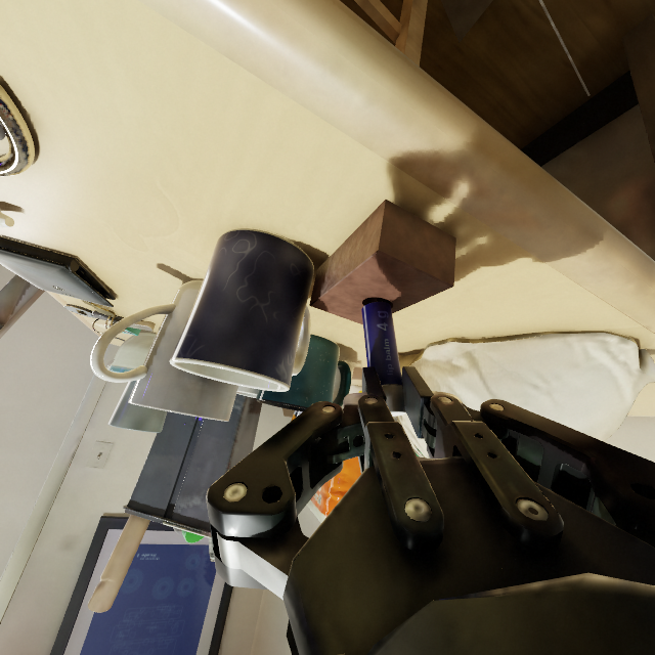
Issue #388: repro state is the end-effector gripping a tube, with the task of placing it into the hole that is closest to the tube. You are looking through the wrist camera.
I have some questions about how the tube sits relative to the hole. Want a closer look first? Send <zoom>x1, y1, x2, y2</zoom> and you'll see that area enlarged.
<zoom>300, 250, 480, 430</zoom>
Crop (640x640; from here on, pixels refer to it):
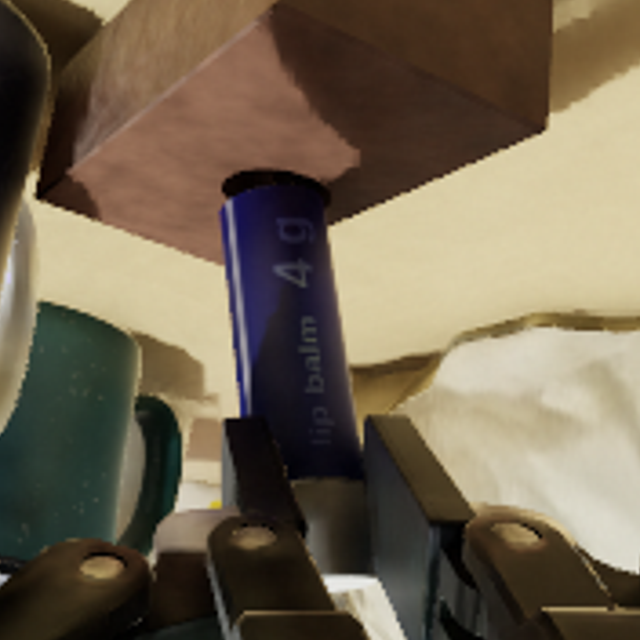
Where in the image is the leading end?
(271, 207)
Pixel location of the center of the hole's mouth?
(276, 194)
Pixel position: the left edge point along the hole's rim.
(221, 187)
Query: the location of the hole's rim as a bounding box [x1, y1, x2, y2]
[221, 168, 331, 217]
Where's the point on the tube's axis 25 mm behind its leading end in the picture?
(287, 335)
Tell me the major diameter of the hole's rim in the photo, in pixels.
111 px
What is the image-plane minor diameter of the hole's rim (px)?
47 px
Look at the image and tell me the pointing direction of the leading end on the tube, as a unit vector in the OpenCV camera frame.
[-0.05, -0.91, 0.40]
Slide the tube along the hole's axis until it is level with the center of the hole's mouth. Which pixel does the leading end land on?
(273, 193)
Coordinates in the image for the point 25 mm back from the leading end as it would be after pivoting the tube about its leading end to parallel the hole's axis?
(252, 336)
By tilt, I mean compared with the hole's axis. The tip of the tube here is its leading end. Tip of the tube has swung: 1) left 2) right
1
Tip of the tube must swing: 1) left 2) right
2
